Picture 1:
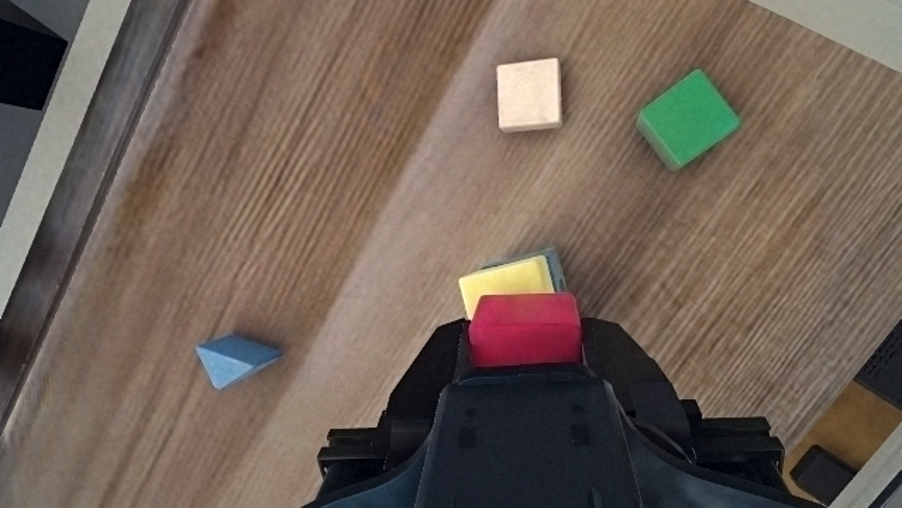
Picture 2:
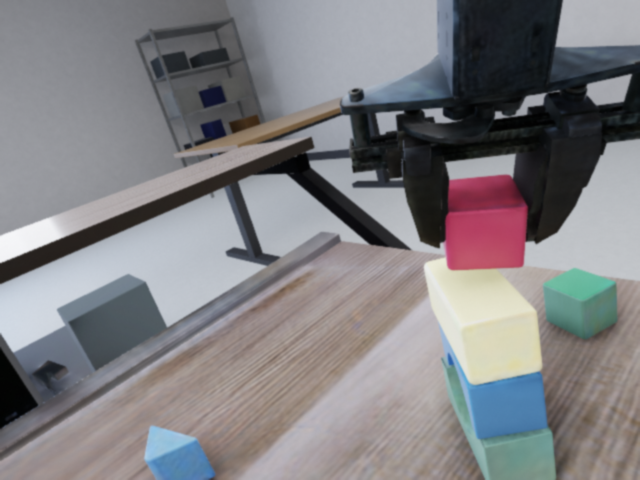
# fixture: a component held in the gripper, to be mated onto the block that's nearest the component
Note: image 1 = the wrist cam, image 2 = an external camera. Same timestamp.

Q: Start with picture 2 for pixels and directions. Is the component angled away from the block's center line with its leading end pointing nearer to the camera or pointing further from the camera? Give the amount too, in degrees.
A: 10° further
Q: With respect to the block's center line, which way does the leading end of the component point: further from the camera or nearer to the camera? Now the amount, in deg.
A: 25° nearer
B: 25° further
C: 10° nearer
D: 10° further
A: D
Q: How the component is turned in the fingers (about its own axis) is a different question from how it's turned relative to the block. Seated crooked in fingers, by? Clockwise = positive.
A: +2°
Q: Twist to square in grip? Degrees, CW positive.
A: -2°
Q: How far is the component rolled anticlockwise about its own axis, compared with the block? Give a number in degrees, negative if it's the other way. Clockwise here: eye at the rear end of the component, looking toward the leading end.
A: -12
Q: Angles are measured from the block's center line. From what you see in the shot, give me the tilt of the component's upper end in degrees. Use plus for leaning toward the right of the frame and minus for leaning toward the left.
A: 7°
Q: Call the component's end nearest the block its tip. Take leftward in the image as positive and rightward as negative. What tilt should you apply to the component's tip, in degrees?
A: -7°
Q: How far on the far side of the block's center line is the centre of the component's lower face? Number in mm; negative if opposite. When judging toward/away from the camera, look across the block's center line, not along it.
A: 8.3
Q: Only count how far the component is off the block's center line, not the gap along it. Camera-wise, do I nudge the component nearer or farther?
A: nearer
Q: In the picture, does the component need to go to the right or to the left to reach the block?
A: It needs to go to the left.
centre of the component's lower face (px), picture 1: [529, 335]
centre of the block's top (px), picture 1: [516, 351]
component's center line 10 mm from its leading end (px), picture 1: [529, 348]
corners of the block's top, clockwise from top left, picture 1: [457, 278], [535, 259], [578, 427], [499, 439]
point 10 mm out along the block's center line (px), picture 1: [512, 358]
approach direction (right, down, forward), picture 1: [0.27, -0.06, 0.96]
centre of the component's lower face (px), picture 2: [479, 250]
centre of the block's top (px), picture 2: [471, 281]
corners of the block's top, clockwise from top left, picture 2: [423, 261], [478, 248], [536, 308], [460, 325]
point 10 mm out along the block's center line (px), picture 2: [467, 261]
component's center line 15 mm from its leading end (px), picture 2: [480, 221]
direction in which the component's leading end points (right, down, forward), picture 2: [0.19, 0.82, 0.53]
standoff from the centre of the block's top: 10.8 mm
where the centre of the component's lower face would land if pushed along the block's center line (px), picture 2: [482, 271]
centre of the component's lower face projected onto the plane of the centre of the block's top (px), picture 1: [533, 329]
